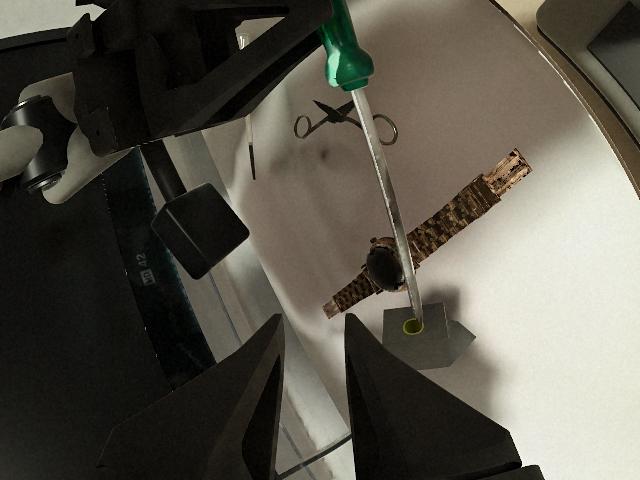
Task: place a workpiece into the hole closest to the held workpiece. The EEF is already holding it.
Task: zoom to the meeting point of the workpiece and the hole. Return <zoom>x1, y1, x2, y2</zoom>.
<zoom>370, 260, 470, 360</zoom>
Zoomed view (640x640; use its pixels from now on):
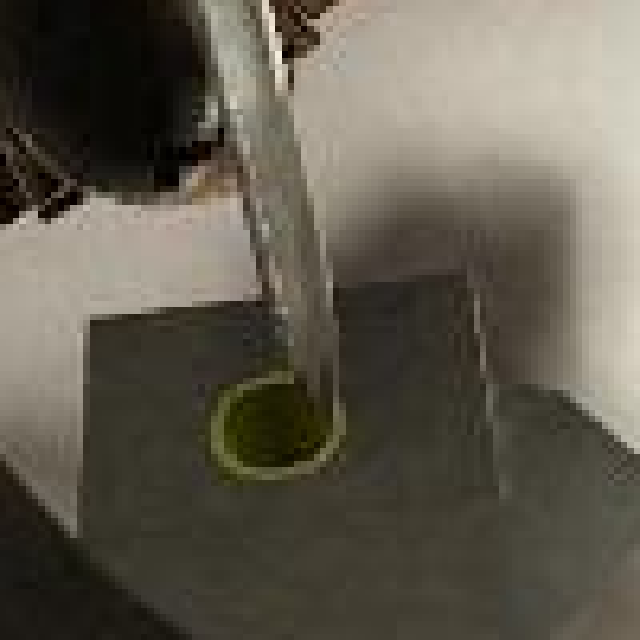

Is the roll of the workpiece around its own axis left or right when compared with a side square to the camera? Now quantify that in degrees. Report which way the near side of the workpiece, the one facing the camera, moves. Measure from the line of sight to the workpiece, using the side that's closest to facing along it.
Hard to tell from this view: probably between 7.0 deg left and 24.0 deg right. I'd look again from closer, or from another side.

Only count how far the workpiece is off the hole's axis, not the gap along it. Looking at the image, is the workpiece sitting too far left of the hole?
No

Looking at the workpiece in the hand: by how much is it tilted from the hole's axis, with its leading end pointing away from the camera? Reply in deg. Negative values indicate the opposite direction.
-9.8

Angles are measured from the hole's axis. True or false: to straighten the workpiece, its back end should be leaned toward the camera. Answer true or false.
true

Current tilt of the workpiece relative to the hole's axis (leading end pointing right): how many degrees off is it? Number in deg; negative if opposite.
3.1

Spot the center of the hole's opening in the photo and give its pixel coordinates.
(277, 424)

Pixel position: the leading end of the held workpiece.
(326, 423)

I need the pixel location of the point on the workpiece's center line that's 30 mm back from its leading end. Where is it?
(258, 122)

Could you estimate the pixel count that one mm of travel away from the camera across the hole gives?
9.1

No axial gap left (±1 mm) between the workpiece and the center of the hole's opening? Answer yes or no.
Yes

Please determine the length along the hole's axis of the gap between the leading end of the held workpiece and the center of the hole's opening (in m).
0.001 m

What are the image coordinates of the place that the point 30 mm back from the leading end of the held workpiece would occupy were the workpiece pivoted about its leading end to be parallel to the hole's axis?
(287, 158)

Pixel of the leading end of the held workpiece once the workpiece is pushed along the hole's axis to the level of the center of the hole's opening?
(326, 428)
